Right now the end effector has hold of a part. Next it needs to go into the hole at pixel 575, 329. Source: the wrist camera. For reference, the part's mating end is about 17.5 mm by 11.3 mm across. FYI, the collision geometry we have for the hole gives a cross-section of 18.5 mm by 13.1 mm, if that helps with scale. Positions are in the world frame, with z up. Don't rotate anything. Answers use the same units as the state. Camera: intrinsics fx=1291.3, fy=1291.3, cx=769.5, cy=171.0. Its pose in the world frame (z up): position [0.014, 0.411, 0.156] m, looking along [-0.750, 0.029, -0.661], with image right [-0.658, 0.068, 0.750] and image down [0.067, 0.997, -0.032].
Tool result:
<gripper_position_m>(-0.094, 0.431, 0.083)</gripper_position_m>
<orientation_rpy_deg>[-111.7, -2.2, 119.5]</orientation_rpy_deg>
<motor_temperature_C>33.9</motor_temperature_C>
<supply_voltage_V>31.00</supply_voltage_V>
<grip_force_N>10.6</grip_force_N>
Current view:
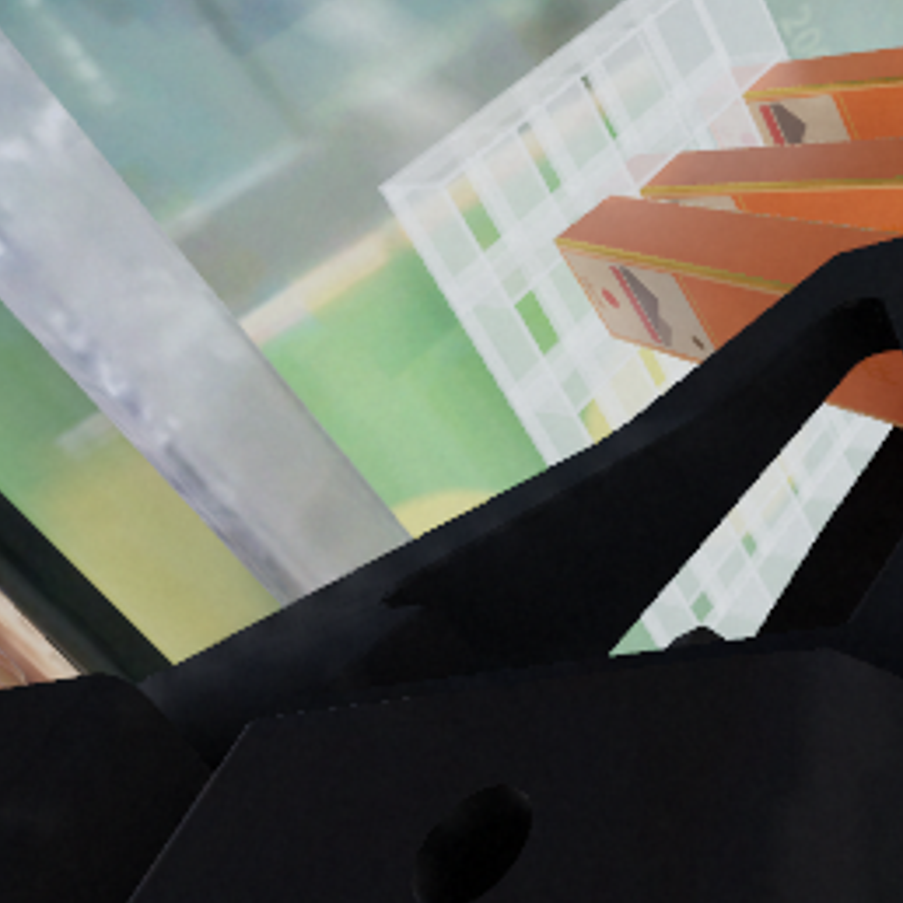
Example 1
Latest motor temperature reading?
33.9 C
